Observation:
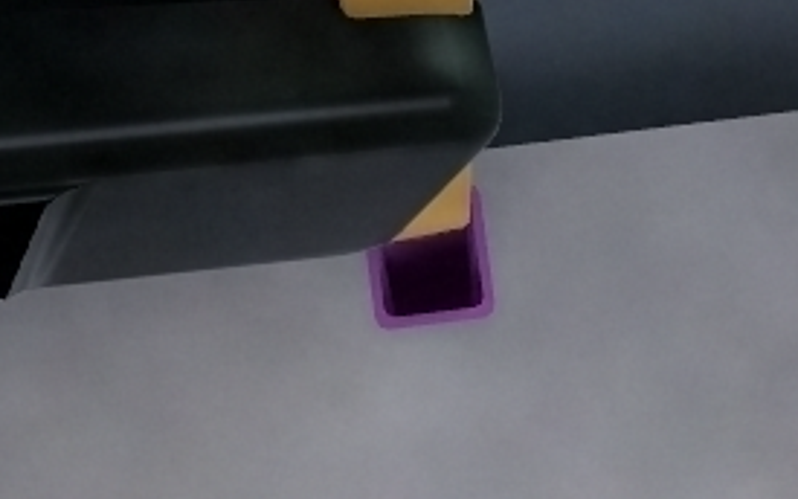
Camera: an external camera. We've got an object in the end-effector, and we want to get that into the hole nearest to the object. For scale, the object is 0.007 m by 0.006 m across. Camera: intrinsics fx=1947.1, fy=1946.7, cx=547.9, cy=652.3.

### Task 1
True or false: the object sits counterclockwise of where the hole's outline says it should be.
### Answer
True.
